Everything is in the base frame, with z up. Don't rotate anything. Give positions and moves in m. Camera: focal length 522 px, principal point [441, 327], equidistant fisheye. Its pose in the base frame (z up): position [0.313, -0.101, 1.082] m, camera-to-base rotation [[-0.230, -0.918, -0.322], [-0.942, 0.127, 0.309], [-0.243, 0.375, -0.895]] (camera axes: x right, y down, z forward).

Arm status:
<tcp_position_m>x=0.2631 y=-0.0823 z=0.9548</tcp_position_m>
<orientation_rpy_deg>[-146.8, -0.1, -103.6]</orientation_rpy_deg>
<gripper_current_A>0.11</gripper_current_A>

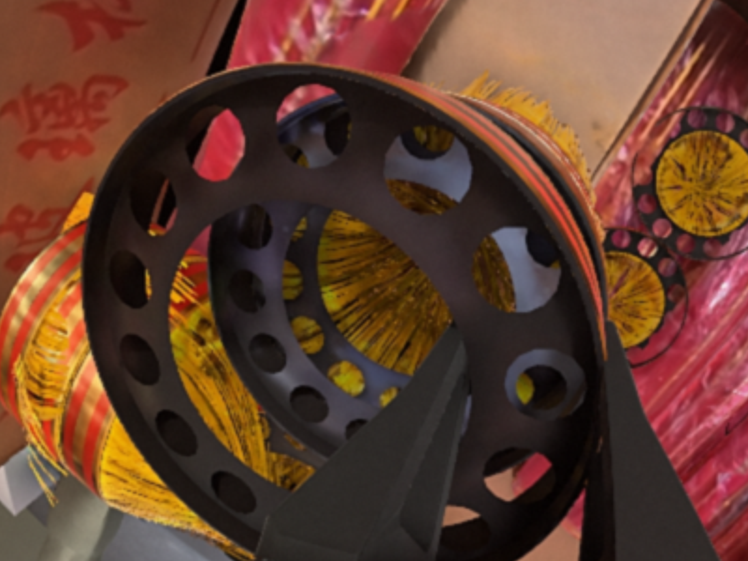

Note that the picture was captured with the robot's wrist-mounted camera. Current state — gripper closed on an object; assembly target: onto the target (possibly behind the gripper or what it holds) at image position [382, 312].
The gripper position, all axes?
x=0.2631 y=-0.0823 z=0.9548
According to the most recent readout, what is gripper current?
0.11 A
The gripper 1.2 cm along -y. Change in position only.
x=0.0000 y=-0.0120 z=0.0000
